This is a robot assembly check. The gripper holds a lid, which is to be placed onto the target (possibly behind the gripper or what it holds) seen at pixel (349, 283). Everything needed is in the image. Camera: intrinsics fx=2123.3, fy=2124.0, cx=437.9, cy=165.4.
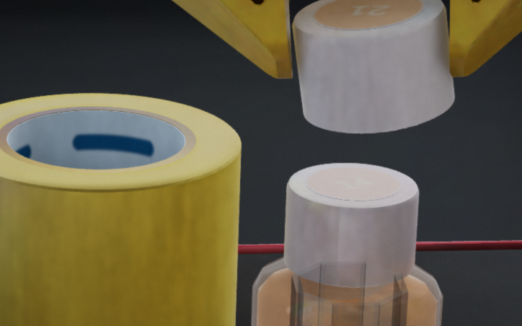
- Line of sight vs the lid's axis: 69°

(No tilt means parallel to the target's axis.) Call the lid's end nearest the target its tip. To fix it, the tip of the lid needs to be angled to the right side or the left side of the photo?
It needs to be angled to the left side.

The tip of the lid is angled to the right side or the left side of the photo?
It is angled to the right side.

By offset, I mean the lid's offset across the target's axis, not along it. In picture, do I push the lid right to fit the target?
No

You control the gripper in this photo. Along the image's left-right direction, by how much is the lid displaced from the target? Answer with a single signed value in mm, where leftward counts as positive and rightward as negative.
-4 mm
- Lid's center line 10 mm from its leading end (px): (373,55)
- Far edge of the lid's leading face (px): (379,79)

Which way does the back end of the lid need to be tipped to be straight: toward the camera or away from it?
The back end needs to be tipped away from the camera.

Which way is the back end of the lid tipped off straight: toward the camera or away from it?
The back end is tipped toward the camera.
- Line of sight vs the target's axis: 67°
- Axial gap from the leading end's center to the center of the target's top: 3.6 cm
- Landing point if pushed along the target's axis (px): (369,286)
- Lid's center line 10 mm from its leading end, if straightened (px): (382,54)
